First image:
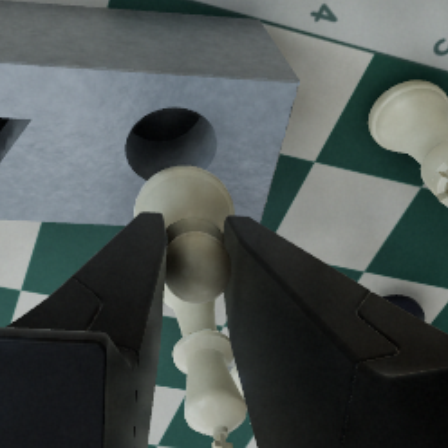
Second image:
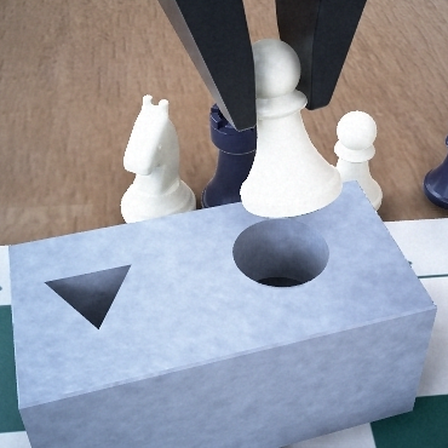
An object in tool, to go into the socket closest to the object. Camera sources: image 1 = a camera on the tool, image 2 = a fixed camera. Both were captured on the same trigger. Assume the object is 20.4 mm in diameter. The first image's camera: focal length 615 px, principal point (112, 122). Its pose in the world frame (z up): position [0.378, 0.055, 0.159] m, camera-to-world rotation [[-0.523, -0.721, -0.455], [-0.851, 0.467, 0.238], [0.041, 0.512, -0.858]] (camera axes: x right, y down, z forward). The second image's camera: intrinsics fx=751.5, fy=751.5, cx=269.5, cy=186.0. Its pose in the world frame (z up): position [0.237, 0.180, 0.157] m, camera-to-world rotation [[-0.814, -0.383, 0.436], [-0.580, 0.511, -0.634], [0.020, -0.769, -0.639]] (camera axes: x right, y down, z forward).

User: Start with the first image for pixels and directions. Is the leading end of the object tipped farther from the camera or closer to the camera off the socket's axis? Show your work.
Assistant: If it were straight, the object would be seen about 40° from end-on
It's seen about 21° from end-on
Its rear end leans 40 - 21 = 19° closer to the camera, so its leading end points farther from the camera
=> Farther
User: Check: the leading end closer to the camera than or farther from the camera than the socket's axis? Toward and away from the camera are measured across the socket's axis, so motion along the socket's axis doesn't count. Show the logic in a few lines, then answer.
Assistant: The first image: leading end at (183, 211), socket at (171, 147)
The second image: leading end at (292, 196), socket at (280, 251)
Let g be the gap along the axis, d the offset away from the first image's camera, and s the offset to the right in the first image
s ≈ -0.5 mm
In the first image it looks 13.5 mm out along the axis: 0.56 g + 0.83 d = 13.5
In the second image it looks 11.1 mm out along the axis: 0.71 g - 0.55 d + 0.44 s = 11.1
Solving: g = 18.7 mm, d = 3.6 mm
=> Farther
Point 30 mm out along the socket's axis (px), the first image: (190, 233)
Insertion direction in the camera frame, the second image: [-0.02, 0.77, 0.64]
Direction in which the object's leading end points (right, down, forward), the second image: [0.17, 0.90, 0.40]
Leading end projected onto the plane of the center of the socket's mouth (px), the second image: (289, 261)
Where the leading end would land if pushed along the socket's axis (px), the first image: (172, 160)
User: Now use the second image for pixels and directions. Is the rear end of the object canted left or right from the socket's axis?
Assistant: Left
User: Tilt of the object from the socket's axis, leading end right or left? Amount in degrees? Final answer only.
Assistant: Right, 12°
